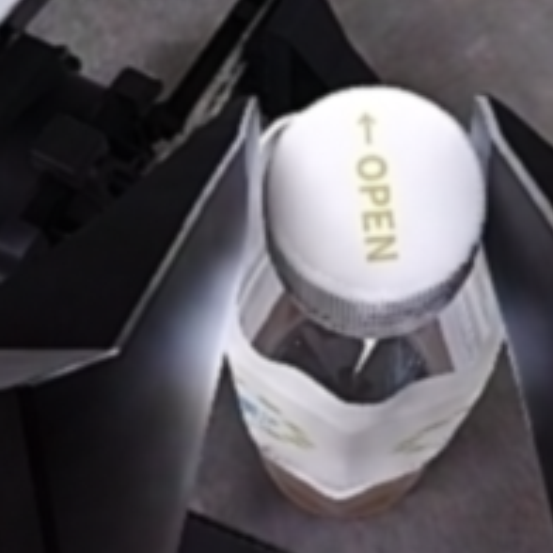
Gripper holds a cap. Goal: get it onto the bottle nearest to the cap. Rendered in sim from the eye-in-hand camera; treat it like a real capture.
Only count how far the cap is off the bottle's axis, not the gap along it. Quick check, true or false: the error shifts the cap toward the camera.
True

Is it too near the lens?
Yes
